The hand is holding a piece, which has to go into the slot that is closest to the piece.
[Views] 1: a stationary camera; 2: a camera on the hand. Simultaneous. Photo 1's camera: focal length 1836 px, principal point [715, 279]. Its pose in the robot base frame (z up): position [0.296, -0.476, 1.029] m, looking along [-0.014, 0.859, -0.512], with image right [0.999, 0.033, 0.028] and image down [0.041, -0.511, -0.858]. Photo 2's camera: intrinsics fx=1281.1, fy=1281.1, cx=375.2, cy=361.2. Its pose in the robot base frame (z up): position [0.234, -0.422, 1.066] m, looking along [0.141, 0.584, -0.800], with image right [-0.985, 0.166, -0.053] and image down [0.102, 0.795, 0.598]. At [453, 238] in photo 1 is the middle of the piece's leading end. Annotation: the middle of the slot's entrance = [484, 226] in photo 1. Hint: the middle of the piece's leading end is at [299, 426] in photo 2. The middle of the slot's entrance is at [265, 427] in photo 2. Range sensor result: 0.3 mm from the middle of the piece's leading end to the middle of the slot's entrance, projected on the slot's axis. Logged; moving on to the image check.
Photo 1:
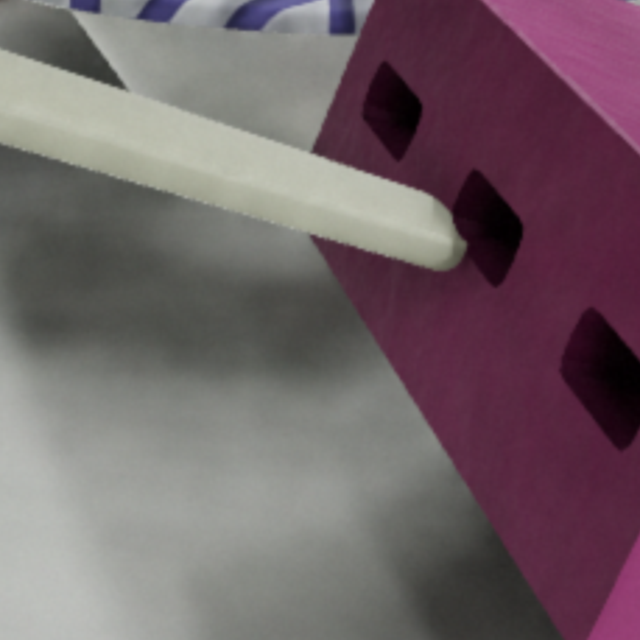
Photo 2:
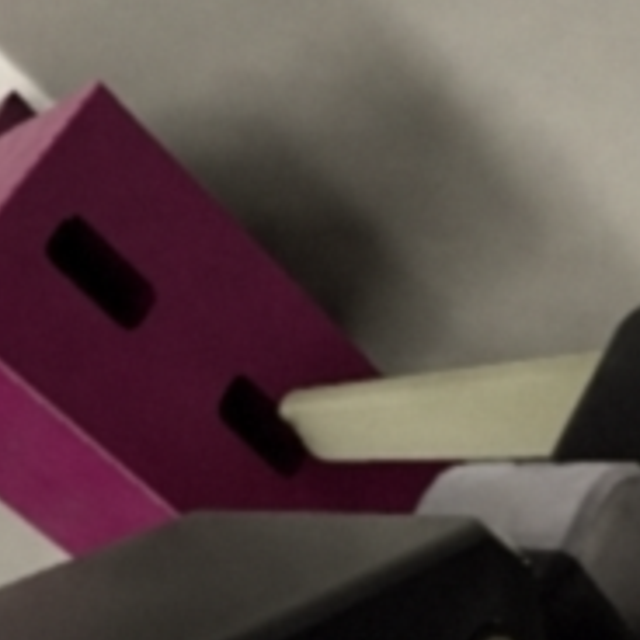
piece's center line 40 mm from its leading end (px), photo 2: [544, 409]
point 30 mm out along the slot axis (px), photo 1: [183, 148]
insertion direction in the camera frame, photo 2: [-0.68, 0.14, 0.72]
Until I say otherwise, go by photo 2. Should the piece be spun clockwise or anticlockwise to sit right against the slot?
anticlockwise
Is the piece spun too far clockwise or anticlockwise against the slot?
clockwise
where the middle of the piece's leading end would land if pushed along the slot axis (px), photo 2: [298, 426]
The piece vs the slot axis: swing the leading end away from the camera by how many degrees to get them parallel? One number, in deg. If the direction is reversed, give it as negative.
0
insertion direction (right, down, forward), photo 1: [0.79, 0.21, 0.58]
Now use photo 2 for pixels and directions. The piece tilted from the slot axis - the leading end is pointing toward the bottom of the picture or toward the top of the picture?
up
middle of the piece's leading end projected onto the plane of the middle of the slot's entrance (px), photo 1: [456, 238]
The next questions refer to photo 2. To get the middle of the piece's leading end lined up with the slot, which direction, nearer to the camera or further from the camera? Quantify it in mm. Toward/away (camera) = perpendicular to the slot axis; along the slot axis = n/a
nearer, 5 mm
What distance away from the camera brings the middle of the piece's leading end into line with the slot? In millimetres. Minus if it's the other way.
-5
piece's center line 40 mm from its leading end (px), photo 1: [46, 108]
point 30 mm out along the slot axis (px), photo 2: [435, 398]
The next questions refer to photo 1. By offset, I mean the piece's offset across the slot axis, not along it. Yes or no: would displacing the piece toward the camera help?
Yes
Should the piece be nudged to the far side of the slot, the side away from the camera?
No
